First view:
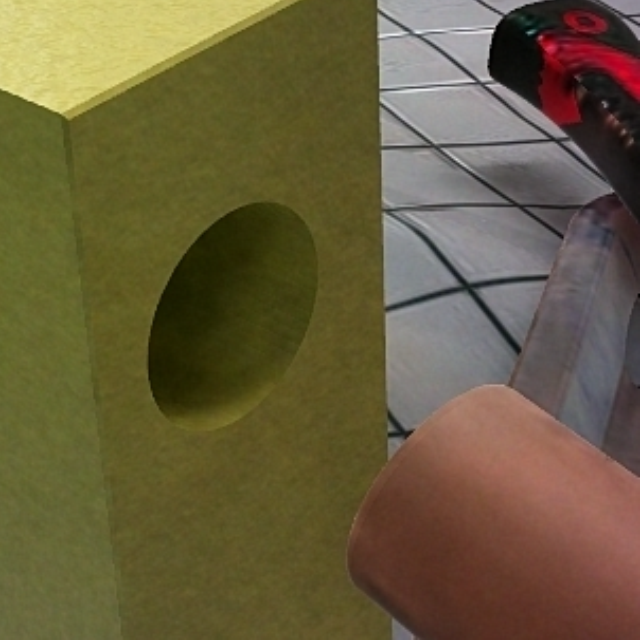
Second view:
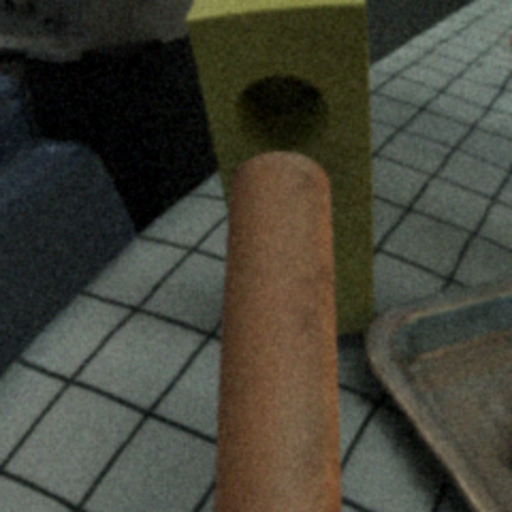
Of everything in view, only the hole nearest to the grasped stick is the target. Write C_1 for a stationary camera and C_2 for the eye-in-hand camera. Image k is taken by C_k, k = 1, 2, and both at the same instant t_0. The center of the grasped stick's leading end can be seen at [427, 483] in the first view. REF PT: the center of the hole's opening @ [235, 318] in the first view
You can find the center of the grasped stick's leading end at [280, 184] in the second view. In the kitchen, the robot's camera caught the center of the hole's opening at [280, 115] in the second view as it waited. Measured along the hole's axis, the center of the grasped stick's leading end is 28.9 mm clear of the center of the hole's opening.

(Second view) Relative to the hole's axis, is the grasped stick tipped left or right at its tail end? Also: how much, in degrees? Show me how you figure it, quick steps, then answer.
Leading end at [280, 184]
50 mm back along its center line: [278, 324]
If it were straight, that would be at [279, 293]
The difference has a component of 0.8 px left
At about 4.26 px/mm, that's 0.8 / 4.26 = 0.2 mm
Its tail end leans asin(0.2 / 50) = 0° that way
Final answer: 0 degrees

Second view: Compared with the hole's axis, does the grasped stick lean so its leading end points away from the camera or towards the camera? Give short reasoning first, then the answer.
If it were straight, the grasped stick would be seen about 31° from end-on
It's seen about 44° from end-on
Its tail end leans 44 - 31 = 13° away from the camera, so its leading end points towards the camera
Final answer: Towards

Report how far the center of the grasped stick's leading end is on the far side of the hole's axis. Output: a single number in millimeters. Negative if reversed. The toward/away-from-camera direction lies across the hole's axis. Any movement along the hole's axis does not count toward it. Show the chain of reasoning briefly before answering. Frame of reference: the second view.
The second view: leading end at [280, 184], hole at [280, 115]
The first view: leading end at [427, 483], hole at [235, 318]
Let g be the gap along the axis, d the offset away from the second view's camera, and s the offset to the right in the second view
s ≈ -0.1 mm
In the second view it looks 20.4 mm out along the axis: 0.42 g + 0.91 d = 20.4
In the first view it looks 26.5 mm out along the axis: 0.81 g + 0.36 d + 0.47 s = 26.5
Solving: g = 28.7 mm, d = 9.2 mm
Final answer: 9.2

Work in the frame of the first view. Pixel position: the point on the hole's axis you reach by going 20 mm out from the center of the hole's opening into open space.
[368, 381]

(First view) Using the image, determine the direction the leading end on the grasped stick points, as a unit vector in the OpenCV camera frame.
[-0.62, -0.51, 0.59]

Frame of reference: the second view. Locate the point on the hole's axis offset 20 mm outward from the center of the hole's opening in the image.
[280, 143]

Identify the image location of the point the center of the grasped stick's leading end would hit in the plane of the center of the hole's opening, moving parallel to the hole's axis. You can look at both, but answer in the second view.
[280, 139]

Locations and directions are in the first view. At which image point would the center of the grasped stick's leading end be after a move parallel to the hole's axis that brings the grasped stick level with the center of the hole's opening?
[233, 383]

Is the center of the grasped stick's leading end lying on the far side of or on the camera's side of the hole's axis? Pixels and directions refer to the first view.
Far side
